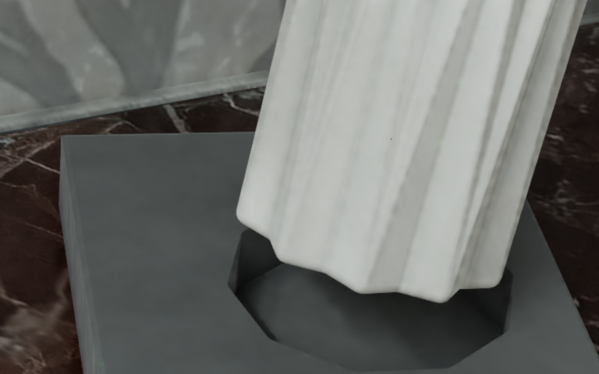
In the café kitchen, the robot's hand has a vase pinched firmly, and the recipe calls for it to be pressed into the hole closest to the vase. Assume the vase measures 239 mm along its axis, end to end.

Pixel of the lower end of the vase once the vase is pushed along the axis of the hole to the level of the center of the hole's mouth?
[361, 288]

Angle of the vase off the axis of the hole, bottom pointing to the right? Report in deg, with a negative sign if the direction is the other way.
-7

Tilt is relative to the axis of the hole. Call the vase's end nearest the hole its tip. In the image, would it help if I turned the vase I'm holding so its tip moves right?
Yes

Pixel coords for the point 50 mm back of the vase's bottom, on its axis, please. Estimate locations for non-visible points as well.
[410, 85]

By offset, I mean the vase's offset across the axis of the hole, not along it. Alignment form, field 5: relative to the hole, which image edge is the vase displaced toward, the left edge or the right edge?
Left edge

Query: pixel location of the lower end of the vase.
[368, 239]

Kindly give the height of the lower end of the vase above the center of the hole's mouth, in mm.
18.1 mm

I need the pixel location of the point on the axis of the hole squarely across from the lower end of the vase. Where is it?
[379, 231]

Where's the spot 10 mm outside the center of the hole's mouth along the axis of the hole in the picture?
[376, 253]

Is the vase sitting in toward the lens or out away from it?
in

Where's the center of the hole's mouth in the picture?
[372, 280]

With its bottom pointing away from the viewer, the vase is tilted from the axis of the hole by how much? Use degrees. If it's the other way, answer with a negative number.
-12

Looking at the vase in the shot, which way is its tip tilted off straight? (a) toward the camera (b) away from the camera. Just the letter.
a

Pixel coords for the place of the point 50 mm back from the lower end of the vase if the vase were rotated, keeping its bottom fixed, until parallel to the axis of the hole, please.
[388, 97]
